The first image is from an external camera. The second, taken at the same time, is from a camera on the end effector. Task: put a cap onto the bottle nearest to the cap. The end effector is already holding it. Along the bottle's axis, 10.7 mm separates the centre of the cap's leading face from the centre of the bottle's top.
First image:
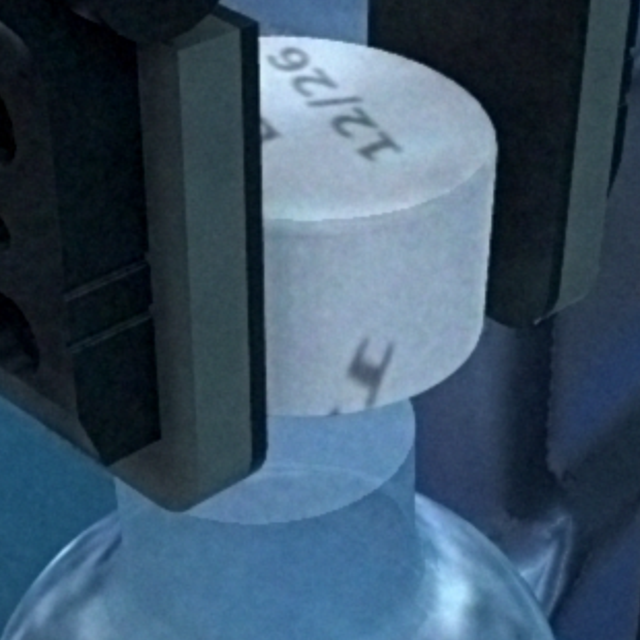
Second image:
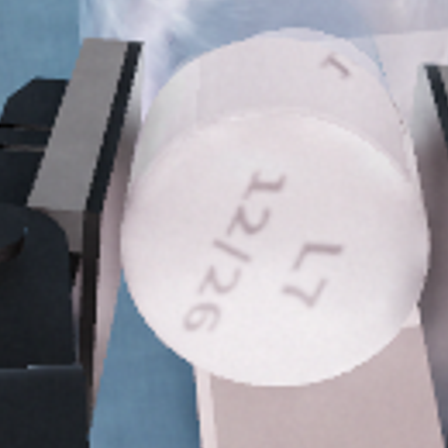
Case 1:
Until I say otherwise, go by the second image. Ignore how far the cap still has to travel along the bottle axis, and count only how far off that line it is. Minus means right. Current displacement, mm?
2.8 mm
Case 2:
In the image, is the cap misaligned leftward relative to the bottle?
Yes
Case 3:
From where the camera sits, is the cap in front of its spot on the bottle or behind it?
in front
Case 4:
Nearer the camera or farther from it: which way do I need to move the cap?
Farther from it.
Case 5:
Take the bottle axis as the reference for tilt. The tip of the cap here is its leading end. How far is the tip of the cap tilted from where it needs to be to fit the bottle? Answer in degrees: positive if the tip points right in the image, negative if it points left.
+4.2°
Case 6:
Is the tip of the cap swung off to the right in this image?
Yes.
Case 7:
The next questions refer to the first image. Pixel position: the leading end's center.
[288, 308]
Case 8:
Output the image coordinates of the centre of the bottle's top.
[264, 424]
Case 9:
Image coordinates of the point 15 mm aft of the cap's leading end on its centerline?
[290, 142]
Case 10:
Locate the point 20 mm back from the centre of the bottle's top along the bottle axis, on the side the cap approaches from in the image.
[250, 223]
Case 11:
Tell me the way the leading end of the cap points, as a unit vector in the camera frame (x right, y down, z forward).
[-0.09, 0.77, 0.63]
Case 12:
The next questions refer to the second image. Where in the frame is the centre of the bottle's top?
[291, 126]
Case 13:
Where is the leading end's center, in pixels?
[273, 167]
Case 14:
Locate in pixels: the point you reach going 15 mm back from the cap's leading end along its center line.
[273, 244]
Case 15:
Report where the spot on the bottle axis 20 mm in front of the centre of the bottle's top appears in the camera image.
[306, 219]
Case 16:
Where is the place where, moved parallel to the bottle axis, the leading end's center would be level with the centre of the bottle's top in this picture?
[267, 121]
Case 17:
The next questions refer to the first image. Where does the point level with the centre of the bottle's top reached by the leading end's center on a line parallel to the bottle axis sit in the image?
[294, 412]
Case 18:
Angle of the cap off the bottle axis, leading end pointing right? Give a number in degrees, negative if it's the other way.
-3.2
